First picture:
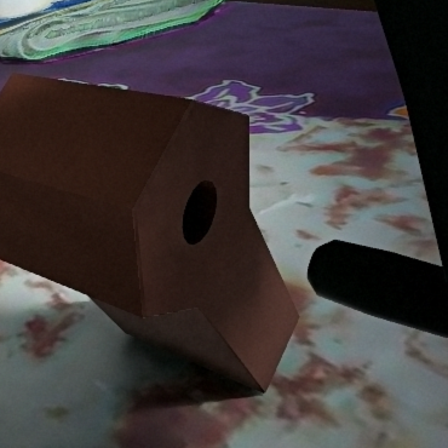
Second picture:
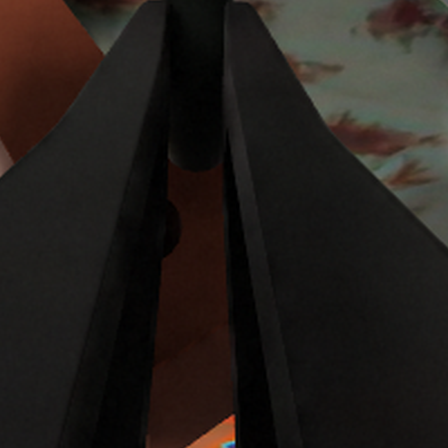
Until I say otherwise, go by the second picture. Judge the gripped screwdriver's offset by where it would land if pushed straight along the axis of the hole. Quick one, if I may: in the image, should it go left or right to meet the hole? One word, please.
left

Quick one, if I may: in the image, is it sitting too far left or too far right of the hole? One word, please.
right

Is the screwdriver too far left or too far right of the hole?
right

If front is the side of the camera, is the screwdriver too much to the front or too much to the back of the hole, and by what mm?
Too much to the front, 1.8 mm.
